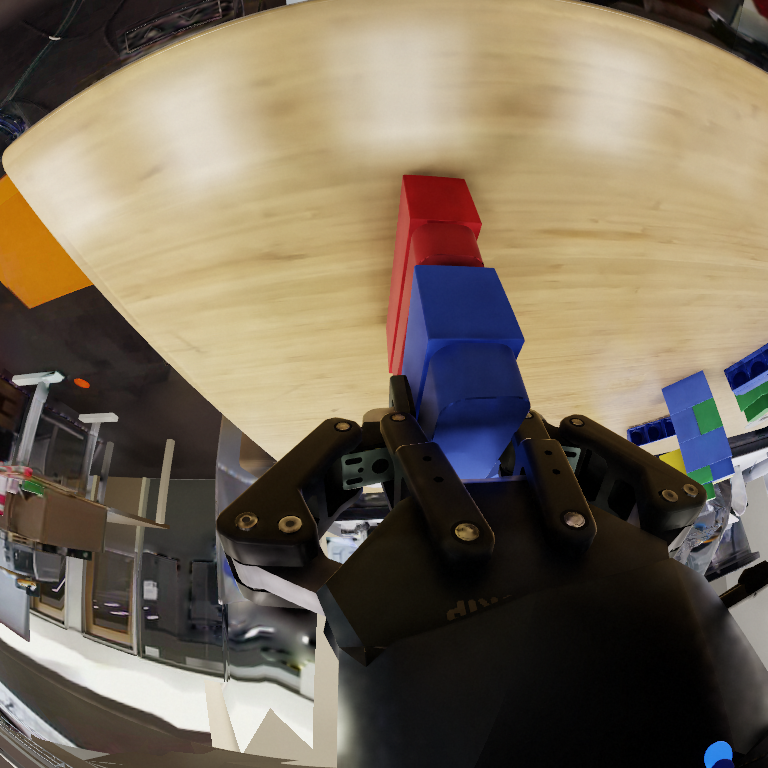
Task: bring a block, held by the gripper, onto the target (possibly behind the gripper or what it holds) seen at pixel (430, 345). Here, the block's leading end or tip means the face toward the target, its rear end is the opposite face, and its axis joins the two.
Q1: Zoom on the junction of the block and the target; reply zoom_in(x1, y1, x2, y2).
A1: zoom_in(230, 180, 620, 570)
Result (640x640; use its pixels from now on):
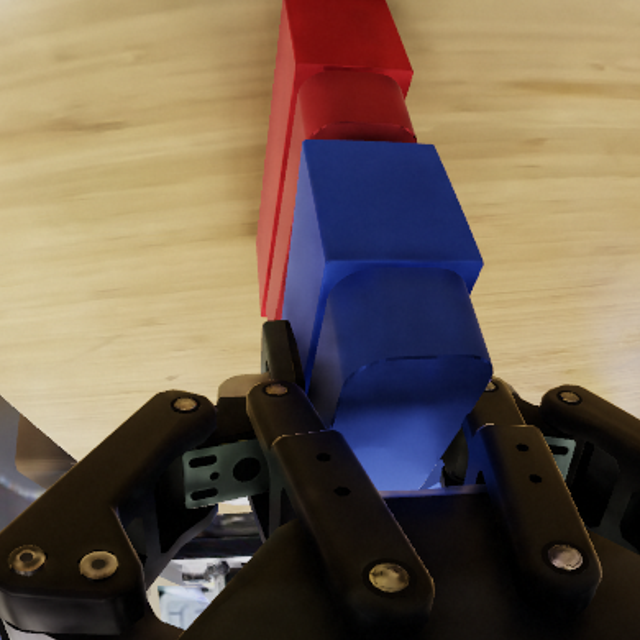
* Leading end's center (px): (333, 316)
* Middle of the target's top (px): (328, 271)
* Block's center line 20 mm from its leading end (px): (343, 372)
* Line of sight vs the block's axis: 52.4 degrees
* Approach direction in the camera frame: [-0.05, -0.88, 0.48]
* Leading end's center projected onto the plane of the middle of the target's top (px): (327, 271)
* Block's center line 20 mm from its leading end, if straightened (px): (341, 377)

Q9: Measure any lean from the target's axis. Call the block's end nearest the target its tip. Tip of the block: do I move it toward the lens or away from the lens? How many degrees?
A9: Toward the lens, 8.1°

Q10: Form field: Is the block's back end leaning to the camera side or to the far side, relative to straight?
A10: The back end leans 8.1° to the camera side.

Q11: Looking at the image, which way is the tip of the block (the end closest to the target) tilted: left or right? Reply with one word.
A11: left

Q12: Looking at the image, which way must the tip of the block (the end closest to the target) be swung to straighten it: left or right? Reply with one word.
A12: right

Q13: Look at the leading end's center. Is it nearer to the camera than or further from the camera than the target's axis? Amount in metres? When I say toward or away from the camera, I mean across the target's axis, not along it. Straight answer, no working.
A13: 0.0001 m nearer
